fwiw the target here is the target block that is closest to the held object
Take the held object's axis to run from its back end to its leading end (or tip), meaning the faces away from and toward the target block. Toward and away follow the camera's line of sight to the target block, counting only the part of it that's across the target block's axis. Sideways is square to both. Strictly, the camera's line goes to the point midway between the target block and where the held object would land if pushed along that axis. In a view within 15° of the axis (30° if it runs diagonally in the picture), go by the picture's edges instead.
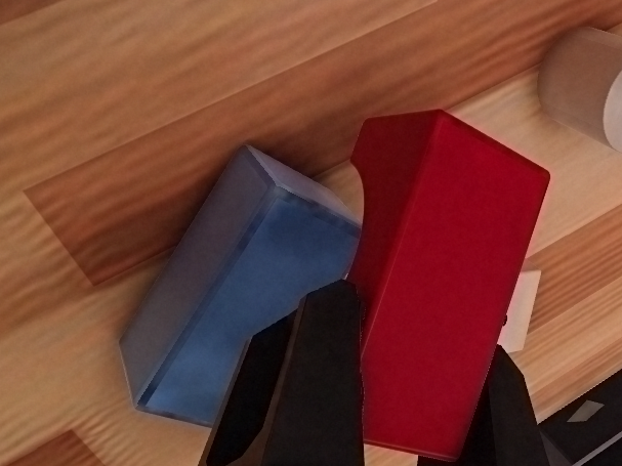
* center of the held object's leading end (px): (372,274)
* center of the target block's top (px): (257,322)
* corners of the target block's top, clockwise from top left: (275,185), (375,237), (241,438), (131,412)
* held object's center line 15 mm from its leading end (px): (408,282)
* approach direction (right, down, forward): [-0.48, -0.45, 0.75]
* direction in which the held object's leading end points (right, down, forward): [-0.57, -0.11, 0.81]
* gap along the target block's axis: 12.5 mm
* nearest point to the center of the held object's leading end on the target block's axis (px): (273,352)
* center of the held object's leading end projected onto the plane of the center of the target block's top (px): (350,249)
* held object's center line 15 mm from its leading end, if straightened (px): (402,308)

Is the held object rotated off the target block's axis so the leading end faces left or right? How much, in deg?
left, 15°

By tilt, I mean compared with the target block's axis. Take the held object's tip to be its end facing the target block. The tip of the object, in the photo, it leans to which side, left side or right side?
left

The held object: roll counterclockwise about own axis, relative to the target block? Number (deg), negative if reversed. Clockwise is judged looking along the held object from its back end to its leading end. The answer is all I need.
5

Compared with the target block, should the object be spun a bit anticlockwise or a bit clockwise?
clockwise

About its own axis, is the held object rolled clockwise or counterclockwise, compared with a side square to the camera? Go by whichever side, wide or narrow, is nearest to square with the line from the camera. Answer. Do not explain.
clockwise

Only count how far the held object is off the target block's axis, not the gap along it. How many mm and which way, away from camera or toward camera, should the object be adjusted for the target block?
2.2 mm away from the camera.

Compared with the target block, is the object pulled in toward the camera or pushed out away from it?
Pulled in

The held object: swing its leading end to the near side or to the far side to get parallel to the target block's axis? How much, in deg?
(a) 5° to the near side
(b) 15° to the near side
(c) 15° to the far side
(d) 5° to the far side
b

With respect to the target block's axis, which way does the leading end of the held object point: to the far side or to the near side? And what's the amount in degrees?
far side, 15°
